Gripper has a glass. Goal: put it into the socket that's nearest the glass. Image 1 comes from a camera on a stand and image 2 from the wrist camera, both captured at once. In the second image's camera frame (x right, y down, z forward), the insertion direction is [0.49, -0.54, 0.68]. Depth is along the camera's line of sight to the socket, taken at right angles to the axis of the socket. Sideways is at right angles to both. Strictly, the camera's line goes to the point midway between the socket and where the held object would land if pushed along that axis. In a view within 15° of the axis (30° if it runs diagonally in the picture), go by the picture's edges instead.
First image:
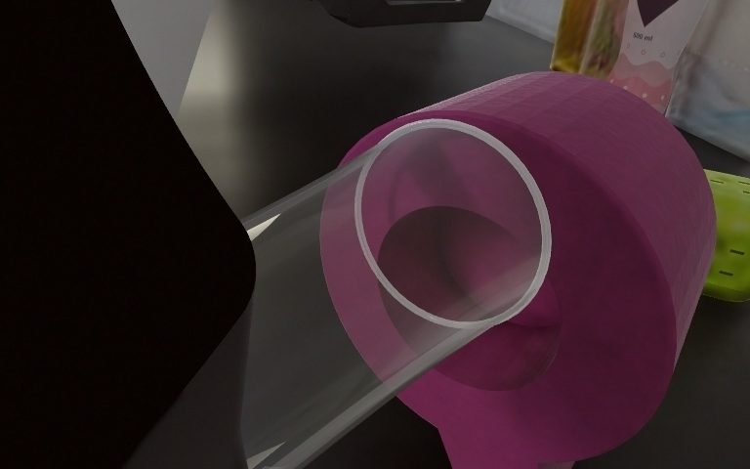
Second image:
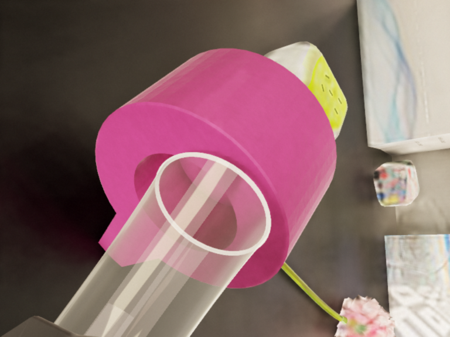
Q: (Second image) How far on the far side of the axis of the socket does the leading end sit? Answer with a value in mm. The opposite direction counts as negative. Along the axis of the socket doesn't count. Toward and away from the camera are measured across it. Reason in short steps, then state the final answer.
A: The second image: leading end at [211, 205], socket at [183, 205]
The first image: leading end at [443, 228], socket at [458, 302]
Let g be the gap along the axis, d the offset away from the second image's camera, and s the offset to the right in the second image
s ≈ 8.4 mm
In the second image it looks -7.0 mm out along the axis: 0.81 g + 0.59 d - 0.02 s = -7.0
In the first image it looks -13.9 mm across the axis (down is positive): 0.83 d + 0.55 s = -13.9
Solving: g = 7.8 mm, d = -22.3 mm
Answer: -22.3
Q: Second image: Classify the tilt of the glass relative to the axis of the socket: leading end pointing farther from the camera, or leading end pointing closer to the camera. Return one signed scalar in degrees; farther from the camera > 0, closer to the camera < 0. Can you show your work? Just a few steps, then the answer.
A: If it were straight, the glass would be seen about 51° from end-on
It's seen about 48° from end-on
Its tail end leans 51 - 48 = 3° closer to the camera, so its leading end points farther from the camera
Answer: 3
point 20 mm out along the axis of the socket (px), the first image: [414, 344]
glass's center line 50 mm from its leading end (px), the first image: [279, 332]
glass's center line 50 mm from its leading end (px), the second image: [137, 308]
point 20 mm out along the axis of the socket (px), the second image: [155, 236]
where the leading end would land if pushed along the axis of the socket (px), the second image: [221, 193]
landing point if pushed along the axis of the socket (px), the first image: [460, 216]
